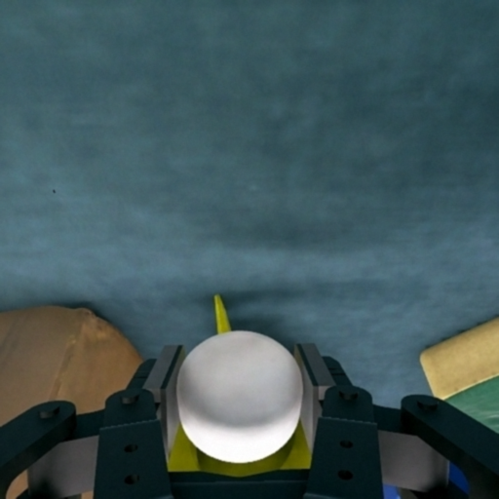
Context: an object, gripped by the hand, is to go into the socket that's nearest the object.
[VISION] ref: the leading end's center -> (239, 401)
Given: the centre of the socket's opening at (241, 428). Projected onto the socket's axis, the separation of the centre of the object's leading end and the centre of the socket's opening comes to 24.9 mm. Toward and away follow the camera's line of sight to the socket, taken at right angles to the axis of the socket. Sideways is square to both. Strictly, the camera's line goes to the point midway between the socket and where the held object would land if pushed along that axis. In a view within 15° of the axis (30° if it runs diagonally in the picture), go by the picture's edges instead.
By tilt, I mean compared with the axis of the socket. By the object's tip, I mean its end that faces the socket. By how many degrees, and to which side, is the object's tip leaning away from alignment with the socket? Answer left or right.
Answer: 14 degrees, left
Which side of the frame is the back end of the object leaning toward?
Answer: Right
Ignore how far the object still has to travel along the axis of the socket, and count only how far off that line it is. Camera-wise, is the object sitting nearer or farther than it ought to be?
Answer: nearer
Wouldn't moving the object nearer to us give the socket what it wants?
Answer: No
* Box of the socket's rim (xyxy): [189, 379, 295, 488]
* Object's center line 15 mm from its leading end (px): (239, 375)
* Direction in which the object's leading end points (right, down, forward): [-0.02, 0.78, 0.62]
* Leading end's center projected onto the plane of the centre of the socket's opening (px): (254, 432)
